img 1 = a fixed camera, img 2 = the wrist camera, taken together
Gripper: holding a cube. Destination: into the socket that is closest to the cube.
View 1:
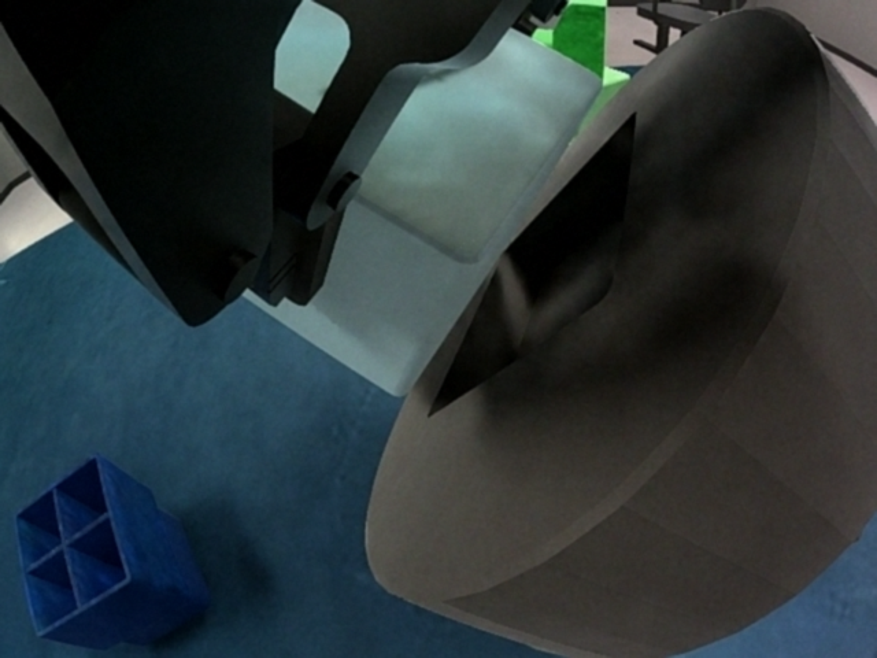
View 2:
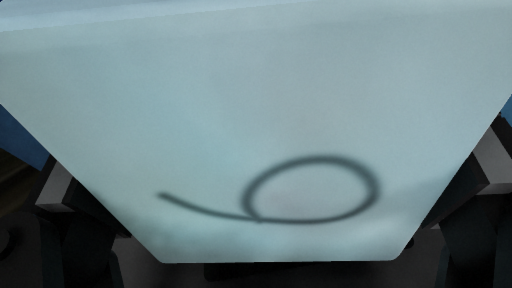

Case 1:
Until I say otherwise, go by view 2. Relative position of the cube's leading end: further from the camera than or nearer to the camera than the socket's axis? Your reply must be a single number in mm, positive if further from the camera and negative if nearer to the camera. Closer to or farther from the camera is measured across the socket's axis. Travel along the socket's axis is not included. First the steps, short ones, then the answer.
View 2: leading end at (271, 168), socket at (286, 171)
View 1: leading end at (502, 247), socket at (534, 263)
Let g be the gap along the axis, d the offset away from view 2's camera, and s the offset to the right in view 2
s ≈ -5.5 mm
In view 2 it looks 2.3 mm out along the axis: 0.49 g + 0.87 d + 0.04 s = 2.3
In view 1 it looks 8.6 mm out along the axis: 0.97 g + 0.15 d + 0.18 s = 8.6
Solving: g = 10.3 mm, d = -2.9 mm
So: -2.9
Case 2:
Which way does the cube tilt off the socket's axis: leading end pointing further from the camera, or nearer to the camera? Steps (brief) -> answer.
Leading end at (271, 168)
50 mm back along its center line: (261, 42)
If it were straight, that would be at (241, 62)
The difference has a component of 17.3 px further from the camera
At about 2.53 px/mm, that's 17.3 / 2.53 = 6.8 mm
Its back end leans asin(6.8 / 50) = 8° that way, so its leading end points nearer to the camera
So: nearer
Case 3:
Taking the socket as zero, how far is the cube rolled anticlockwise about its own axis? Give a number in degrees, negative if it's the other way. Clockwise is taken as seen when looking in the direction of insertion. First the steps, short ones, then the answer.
Across its leading end, its midline runs from (184, 172) to (363, 164)
Matched to the socket, that would run from (182, 180) to (360, 156)
So it's rolled about 7° clockwise
So: -7
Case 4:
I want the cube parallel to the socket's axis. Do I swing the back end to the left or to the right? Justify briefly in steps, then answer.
Leading end at (271, 168)
50 mm back along its center line: (261, 42)
If it were straight, that would be at (241, 62)
The difference has a component of 24.4 px to the right
At about 4.18 px/mm, that's 24.4 / 4.18 = 5.8 mm
Its back end leans asin(5.8 / 50) = 7° that way, so its leading end points to the left
So: left
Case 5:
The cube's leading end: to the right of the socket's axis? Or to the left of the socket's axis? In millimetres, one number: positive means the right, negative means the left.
-5.5
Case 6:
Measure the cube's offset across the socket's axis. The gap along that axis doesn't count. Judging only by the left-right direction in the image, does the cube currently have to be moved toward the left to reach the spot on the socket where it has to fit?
No
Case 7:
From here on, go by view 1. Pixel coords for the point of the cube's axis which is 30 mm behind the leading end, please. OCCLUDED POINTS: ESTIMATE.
(398, 183)
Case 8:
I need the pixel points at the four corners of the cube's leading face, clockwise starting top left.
(608, 80), (510, 240), (402, 401), (479, 265)
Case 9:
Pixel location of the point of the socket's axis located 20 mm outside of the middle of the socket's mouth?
(470, 219)
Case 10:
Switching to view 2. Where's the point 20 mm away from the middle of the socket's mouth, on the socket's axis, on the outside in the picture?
(281, 145)
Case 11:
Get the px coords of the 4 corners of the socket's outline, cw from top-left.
(202, 123), (345, 92), (417, 247), (203, 283)
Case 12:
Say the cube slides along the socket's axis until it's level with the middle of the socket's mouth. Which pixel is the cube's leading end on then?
(274, 180)
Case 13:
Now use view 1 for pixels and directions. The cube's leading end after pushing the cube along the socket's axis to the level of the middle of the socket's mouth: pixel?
(536, 271)
